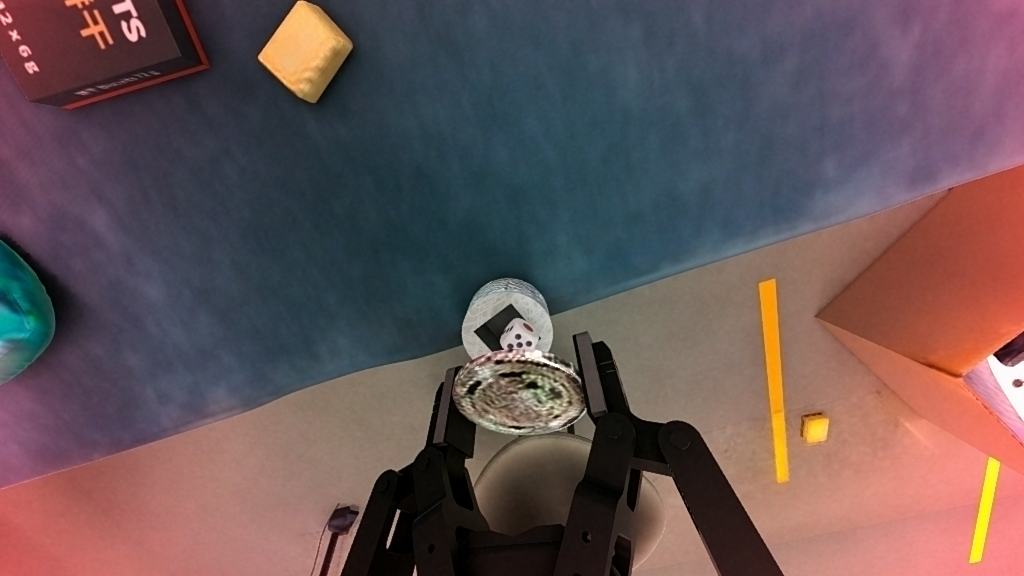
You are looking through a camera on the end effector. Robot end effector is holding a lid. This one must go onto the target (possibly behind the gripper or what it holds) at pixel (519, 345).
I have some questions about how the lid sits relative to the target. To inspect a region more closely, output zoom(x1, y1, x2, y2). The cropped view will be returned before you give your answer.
zoom(400, 280, 610, 490)
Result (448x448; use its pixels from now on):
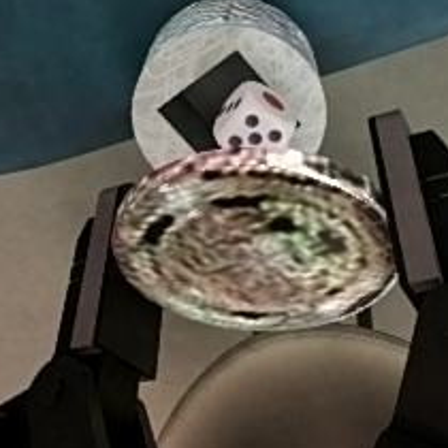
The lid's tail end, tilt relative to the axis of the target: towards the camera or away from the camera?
Away
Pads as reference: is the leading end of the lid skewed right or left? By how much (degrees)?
Hard to tell from this view: somewhere between 13° left and 15° right. I'd look again from closer, or from another side.
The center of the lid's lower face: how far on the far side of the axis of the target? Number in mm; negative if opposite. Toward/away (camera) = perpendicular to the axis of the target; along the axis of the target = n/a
+0.2
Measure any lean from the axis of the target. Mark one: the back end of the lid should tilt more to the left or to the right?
right
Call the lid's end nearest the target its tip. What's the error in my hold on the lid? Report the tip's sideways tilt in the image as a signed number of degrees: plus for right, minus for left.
2°
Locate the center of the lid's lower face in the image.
(258, 243)
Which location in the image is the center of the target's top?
(255, 138)
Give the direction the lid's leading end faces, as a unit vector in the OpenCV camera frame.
[0.04, -0.61, 0.79]
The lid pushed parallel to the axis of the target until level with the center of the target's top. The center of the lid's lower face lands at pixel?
(255, 139)
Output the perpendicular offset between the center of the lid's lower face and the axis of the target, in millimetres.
0.3 mm
